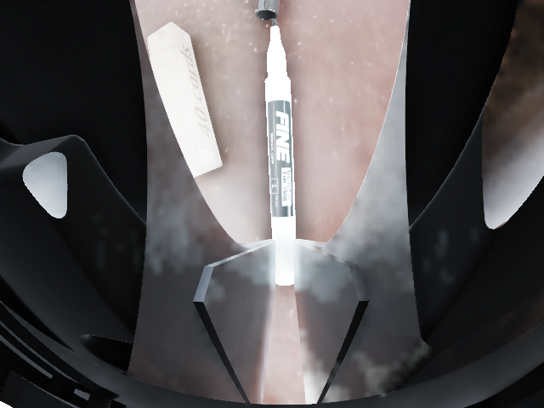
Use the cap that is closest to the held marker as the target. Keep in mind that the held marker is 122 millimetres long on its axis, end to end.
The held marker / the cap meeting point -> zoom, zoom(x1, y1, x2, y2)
zoom(220, 0, 320, 100)
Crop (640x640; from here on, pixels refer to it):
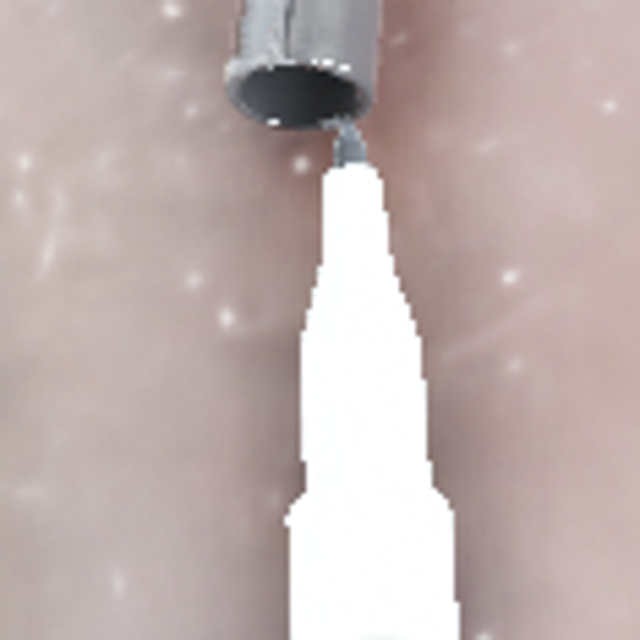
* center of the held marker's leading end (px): [348, 124]
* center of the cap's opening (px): [298, 97]
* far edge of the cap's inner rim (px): [296, 126]
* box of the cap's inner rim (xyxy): [238, 67, 359, 126]
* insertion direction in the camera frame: [0.09, -0.99, -0.12]
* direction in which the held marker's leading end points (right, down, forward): [-0.04, -1.00, -0.05]
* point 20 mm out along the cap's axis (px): [272, 321]
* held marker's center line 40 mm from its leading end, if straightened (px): [297, 609]
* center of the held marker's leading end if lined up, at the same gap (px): [295, 121]
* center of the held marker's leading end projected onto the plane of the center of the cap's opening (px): [351, 100]
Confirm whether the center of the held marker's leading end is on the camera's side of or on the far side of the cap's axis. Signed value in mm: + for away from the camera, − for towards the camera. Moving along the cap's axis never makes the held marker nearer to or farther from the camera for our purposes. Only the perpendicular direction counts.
-0.3
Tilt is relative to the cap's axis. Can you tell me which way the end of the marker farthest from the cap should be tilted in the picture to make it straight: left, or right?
Left
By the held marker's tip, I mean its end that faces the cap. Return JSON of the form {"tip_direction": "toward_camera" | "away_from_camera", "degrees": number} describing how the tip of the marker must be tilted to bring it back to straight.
{"tip_direction": "toward_camera", "degrees": 4.5}
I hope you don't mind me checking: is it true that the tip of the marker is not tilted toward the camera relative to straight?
Yes
